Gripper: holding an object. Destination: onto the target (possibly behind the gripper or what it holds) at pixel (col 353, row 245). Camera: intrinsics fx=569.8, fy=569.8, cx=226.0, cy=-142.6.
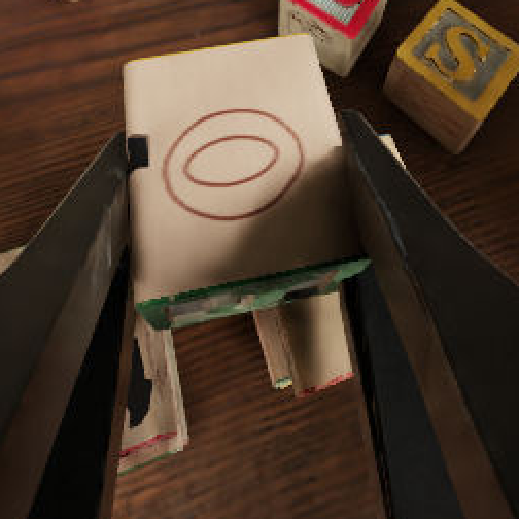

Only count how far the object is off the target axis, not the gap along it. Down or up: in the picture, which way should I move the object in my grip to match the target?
down

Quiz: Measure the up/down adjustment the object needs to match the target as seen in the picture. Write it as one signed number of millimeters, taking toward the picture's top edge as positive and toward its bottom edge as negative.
-5.8 mm

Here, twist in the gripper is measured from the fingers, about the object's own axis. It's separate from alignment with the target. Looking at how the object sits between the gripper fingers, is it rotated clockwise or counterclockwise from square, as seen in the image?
Counterclockwise

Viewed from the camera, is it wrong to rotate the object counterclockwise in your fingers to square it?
Yes

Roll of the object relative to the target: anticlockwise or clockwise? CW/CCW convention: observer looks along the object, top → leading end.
Clockwise

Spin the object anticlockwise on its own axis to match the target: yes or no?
Yes

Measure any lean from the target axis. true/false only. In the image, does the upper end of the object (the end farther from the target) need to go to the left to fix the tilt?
true

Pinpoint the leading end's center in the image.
(233, 203)

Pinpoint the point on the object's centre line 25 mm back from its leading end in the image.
(235, 158)

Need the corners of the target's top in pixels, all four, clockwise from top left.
(244, 179), (389, 129), (481, 324), (305, 396)

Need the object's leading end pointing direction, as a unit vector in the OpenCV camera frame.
[-0.01, 0.69, 0.72]

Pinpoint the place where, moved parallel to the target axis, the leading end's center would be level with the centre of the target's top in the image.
(233, 207)

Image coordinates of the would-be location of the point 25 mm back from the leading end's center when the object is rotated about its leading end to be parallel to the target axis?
(226, 156)
